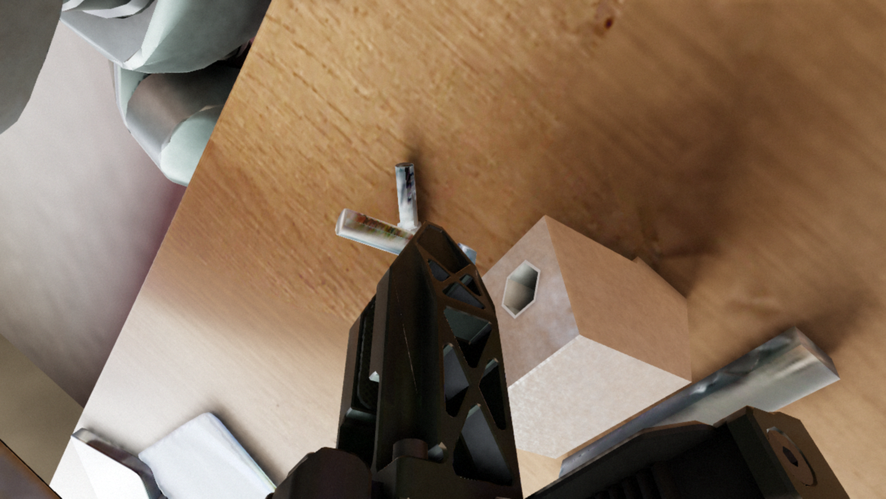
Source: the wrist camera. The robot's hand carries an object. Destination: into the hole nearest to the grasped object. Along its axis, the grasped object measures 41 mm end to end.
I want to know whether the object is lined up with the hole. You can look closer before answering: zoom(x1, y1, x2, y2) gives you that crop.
zoom(390, 100, 640, 350)
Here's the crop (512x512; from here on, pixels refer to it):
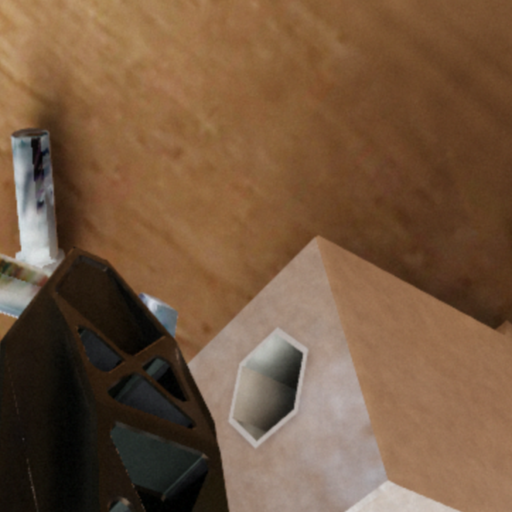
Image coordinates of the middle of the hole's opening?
[266, 386]
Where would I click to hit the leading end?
[156, 337]
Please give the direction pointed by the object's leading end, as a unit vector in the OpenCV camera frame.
[0.83, 0.29, 0.48]
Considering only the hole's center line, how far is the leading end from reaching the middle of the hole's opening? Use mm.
20 mm
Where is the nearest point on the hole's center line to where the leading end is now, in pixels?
[162, 339]
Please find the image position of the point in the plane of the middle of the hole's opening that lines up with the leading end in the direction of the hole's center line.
[260, 383]
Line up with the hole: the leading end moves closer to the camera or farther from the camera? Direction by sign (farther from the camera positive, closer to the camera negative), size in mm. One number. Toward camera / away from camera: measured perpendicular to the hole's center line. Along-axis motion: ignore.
-2
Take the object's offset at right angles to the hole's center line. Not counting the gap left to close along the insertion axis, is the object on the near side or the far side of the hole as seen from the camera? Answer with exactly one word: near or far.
far
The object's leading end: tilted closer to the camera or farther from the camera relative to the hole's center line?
Farther
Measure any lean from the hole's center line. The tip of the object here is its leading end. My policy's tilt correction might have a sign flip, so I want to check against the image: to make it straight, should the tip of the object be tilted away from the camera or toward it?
The tip should be tilted toward the camera.
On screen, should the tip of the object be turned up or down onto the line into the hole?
down
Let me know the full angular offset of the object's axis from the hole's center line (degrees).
6°
